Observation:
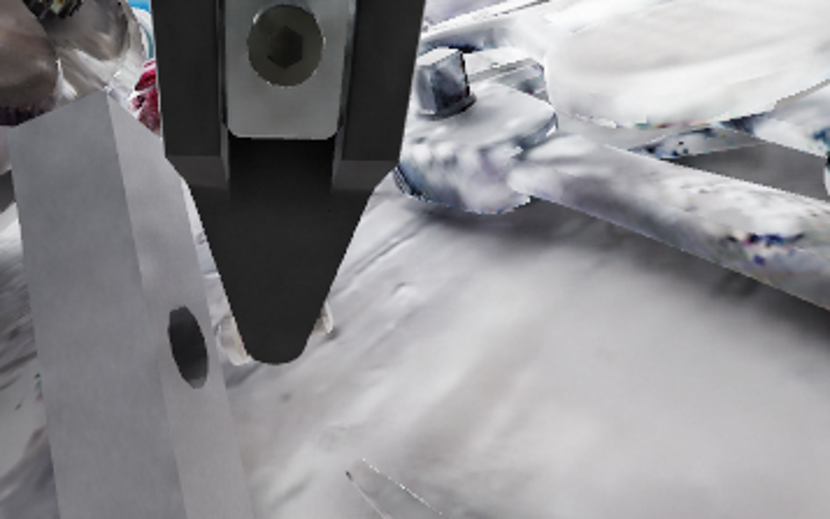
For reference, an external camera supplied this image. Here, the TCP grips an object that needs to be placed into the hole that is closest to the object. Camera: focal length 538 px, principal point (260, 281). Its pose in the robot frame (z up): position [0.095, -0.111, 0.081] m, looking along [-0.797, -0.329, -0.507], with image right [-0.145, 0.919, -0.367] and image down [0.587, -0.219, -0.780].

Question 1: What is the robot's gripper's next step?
It's lined up and straight, so push it straight in.
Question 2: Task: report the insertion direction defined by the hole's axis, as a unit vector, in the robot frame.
[0.10, -0.99, 0.00]
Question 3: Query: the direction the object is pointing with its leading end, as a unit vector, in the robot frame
[0.09, -1.00, 0.00]
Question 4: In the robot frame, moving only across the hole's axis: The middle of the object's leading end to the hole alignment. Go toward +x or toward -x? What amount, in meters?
-x, 0.0017 m
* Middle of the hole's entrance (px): (189, 345)
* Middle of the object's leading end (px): (223, 341)
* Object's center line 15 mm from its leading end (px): (323, 315)
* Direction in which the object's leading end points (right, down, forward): [-0.93, 0.27, 0.26]
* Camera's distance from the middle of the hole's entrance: 8.2 cm
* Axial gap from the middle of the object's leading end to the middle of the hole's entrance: 0.0059 m
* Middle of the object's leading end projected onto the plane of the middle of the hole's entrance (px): (186, 352)
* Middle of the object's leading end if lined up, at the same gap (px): (225, 335)
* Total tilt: 1°
